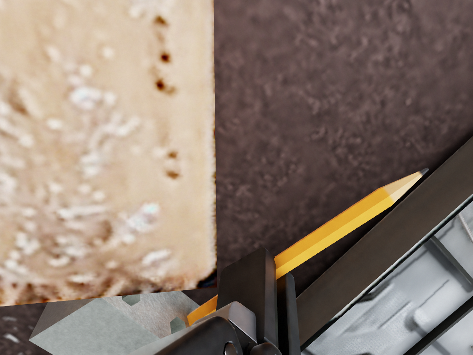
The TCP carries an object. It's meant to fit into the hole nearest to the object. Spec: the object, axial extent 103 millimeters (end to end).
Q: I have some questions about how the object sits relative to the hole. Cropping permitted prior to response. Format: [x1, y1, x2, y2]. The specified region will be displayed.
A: [130, 255, 230, 355]
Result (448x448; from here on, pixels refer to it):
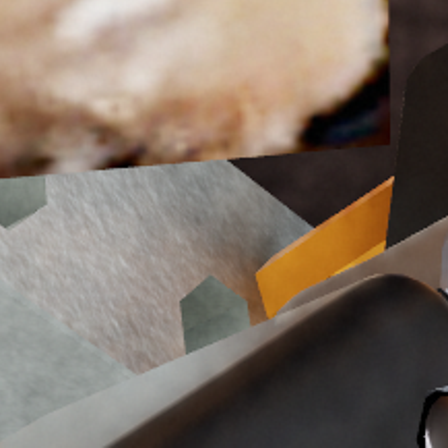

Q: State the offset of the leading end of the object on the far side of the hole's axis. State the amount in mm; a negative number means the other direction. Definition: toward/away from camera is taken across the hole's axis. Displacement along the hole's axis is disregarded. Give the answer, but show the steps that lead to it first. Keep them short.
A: Leading end at (284, 298), hole at (217, 328)
Gap along the axis ≈ 2.2 mm
Pushed straight in, it lands at (267, 306)
Its miss has a component of 55.4 px away from the camera
Scale that way ≈ 8.28 px/mm
Offset = 55.4 / 8.28 = 6.7 mm
=> 6.7

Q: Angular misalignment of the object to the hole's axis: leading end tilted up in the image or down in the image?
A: Down

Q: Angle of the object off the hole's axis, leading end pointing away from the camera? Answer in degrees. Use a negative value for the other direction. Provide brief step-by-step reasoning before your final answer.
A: If it were straight, the object would be seen about 47° from end-on
It's seen about 59° from end-on
Its rear end leans 59 - 47 = 12° away from the camera, so its leading end points toward the camera
=> -12
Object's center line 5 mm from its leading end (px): (327, 270)
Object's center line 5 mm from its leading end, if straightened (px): (323, 279)
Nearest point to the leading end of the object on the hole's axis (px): (234, 320)
